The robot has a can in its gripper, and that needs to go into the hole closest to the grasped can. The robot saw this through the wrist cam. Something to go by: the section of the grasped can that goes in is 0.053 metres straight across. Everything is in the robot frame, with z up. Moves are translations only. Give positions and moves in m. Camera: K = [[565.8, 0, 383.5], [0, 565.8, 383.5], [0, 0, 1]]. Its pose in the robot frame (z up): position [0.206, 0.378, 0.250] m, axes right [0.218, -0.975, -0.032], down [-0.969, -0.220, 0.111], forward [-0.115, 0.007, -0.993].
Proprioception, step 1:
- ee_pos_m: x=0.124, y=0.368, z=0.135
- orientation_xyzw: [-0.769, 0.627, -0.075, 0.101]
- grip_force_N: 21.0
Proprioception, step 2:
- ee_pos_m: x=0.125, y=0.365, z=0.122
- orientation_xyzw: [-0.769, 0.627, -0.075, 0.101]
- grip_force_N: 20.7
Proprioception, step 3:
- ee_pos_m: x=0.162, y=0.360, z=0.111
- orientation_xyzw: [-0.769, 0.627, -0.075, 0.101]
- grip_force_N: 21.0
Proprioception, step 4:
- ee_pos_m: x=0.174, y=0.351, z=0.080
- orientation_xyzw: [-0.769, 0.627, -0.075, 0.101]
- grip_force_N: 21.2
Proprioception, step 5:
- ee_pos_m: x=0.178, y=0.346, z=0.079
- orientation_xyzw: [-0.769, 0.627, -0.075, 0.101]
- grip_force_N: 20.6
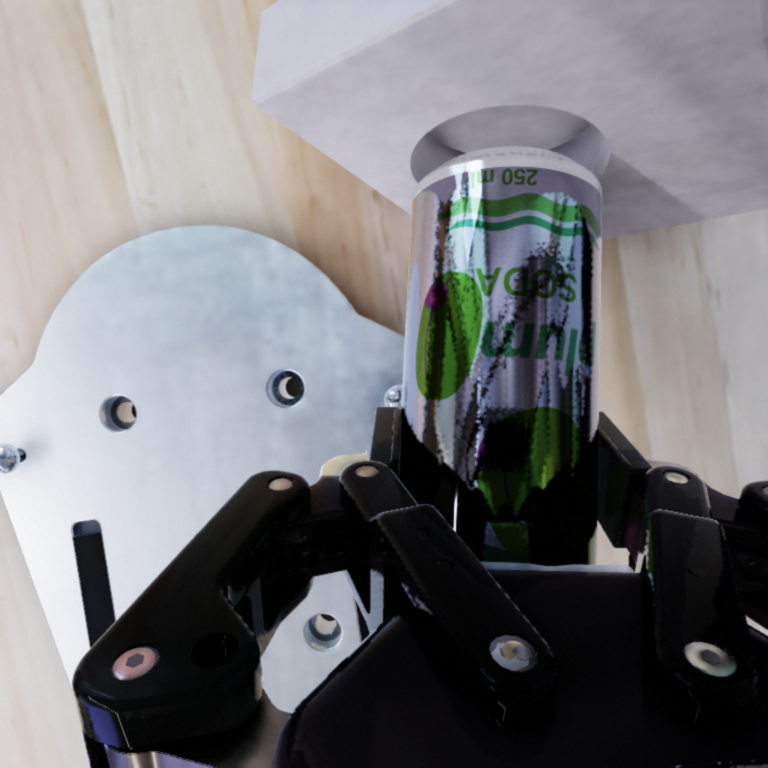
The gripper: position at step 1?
x=0.124, y=0.368, z=0.135
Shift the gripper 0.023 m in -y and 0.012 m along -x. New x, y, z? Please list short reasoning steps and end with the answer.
Now at x=0.178, y=0.346, z=0.079
Move by x=-0.012, y=-0.023, z=0.000
x: 0.178 - 0.012 = 0.166
y: 0.346 - 0.023 = 0.323
z: 0.079 + 0.000 = 0.079
Answer: x=0.166, y=0.323, z=0.079
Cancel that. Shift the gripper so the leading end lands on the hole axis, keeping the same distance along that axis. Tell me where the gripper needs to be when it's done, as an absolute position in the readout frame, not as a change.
x=0.179, y=0.346, z=0.083
